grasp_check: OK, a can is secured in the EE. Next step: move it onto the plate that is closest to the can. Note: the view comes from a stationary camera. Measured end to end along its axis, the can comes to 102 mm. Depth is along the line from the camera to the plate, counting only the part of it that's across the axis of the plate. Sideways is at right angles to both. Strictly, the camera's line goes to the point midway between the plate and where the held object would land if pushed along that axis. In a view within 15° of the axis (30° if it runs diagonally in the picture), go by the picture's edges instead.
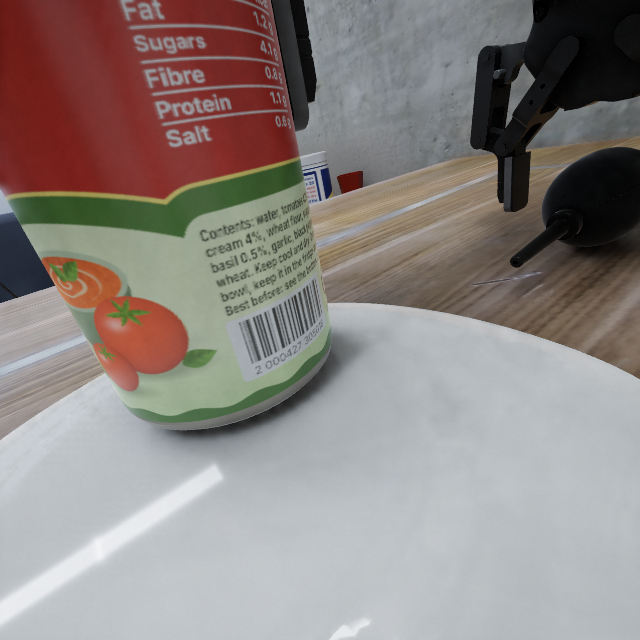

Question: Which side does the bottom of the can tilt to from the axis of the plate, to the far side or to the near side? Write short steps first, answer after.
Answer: If it were straight, the can would be seen about 62° from end-on
It's seen about 60° from end-on
Its top leans 62 - 60 = 2° to the near side, so its bottom points to the far side
Answer: Far side

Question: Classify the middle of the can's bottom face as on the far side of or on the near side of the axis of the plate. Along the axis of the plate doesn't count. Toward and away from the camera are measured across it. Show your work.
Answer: Bottom at [234, 359], plate at [217, 422]
Gap along the axis ≈ 3.8 mm
Pushed straight on, it lands at [238, 369]
Its miss has a component of 40.4 px to the far side
Scale that way ≈ 1.81 px/mm
Offset = 40.4 / 1.81 = 22.3 mm
Answer: Far side

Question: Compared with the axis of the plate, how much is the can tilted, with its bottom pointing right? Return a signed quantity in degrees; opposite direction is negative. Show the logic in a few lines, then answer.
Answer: Bottom at [234, 359]
50 mm back along its center line: [179, 202]
If it were straight, that would be at [176, 202]
The difference has a component of 2.6 px right
At about 3.96 px/mm, that's 2.6 / 3.96 = 0.7 mm
Its top leans asin(0.7 / 50) = 1° that way, so its bottom points left
Answer: -1

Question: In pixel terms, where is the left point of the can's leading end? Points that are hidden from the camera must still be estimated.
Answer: [131, 400]

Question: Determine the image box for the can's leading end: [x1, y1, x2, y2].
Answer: [131, 313, 331, 434]

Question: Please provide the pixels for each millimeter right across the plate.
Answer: 4.0

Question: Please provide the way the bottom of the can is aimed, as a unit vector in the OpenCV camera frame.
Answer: [0.18, 0.87, 0.46]
